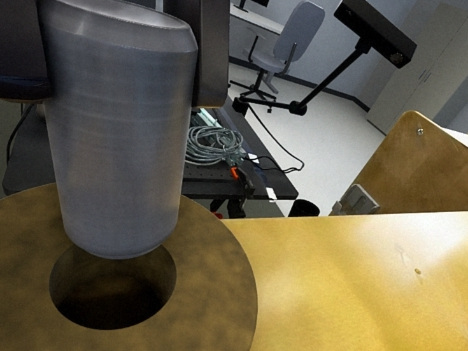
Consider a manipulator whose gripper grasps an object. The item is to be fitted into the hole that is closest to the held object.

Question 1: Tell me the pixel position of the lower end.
(125, 226)
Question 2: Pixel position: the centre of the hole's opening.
(119, 273)
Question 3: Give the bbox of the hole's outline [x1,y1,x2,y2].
[49, 230, 176, 329]
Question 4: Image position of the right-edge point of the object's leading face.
(171, 227)
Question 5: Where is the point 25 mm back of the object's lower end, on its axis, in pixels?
(124, 148)
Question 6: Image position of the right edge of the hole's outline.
(176, 275)
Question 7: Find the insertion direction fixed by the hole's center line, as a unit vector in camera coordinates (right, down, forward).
[-0.38, 0.75, 0.55]
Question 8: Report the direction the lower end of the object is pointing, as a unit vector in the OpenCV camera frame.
[-0.26, 0.80, 0.54]
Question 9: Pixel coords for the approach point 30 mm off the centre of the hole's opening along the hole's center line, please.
(135, 184)
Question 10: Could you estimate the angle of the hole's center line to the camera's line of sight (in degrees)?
34
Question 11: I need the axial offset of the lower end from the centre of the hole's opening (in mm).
2.9
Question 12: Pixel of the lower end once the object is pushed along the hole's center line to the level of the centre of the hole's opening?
(123, 233)
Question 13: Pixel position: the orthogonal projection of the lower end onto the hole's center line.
(120, 266)
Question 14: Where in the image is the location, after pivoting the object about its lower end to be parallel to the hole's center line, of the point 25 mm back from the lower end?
(137, 154)
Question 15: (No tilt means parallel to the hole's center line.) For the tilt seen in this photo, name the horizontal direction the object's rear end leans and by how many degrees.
Left, 7°
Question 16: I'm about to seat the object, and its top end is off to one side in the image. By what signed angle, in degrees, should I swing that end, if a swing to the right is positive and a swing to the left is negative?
7°
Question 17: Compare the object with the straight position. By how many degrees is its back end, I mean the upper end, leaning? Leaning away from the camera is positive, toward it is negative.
+4°
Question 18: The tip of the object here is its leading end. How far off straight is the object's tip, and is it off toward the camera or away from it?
4°, toward the camera
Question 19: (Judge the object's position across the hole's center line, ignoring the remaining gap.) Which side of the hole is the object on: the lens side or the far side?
the far side
